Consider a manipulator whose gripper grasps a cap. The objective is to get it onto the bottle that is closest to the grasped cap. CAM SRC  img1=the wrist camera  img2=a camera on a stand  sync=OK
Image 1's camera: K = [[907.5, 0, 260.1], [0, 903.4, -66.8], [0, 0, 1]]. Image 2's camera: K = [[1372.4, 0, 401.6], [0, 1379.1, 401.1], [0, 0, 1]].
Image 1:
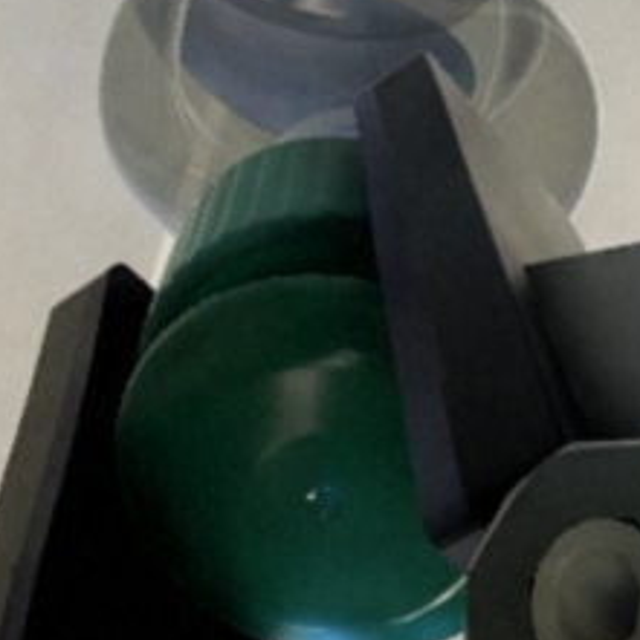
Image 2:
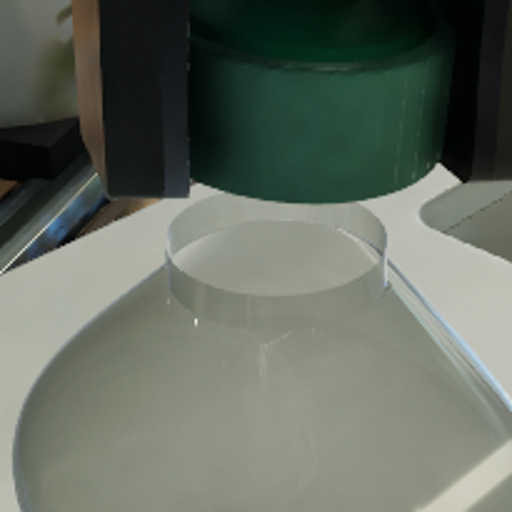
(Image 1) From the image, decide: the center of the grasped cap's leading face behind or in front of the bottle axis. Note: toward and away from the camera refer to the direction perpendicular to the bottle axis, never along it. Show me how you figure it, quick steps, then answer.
Image 1: leading end at (338, 293), bottle at (357, 210)
Image 2: leading end at (291, 131), bottle at (277, 272)
Let g be the gap along the axis, d the offset away from image 1's camera, and s the offset to the right in image 1
s ≈ -2.5 mm
In image 1 it looks 6.7 mm out along the axis: 0.48 g + 0.88 d + 0.02 s = 6.7
In image 2 it looks 13.7 mm out along the axis: 0.86 g + 0.48 d + 0.18 s = 13.7
Solving: g = 17.5 mm, d = -1.9 mm
Answer: In front

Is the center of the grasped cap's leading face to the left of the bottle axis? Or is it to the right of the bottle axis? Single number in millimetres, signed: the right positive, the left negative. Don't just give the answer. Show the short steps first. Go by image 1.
Leading end at (338, 293), bottle at (357, 210)
Gap along the axis ≈ 17.4 mm
Pushed straight on, it lands at (332, 196)
Its miss has a component of 23.6 px to the left
Scale that way ≈ 9.52 px/mm
Offset = 23.6 / 9.52 = 2.5 mm
Answer: -2.5

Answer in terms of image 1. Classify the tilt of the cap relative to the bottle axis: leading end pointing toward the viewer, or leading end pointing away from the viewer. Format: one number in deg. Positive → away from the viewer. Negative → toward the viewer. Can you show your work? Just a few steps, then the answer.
Leading end at (338, 293)
20 mm back along its center line: (326, 478)
If it were straight, that would be at (349, 474)
The difference has a component of 3.6 px away from the viewer
At about 13.26 px/mm, that's 3.6 / 13.26 = 0.3 mm
Its back end leans asin(0.3 / 20) = 1° that way, so its leading end points toward the viewer
Answer: -1
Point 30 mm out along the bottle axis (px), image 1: (380, 414)
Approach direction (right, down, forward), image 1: [0.05, -0.20, 0.98]
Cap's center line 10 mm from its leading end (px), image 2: (299, 32)
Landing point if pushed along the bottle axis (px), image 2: (293, 284)
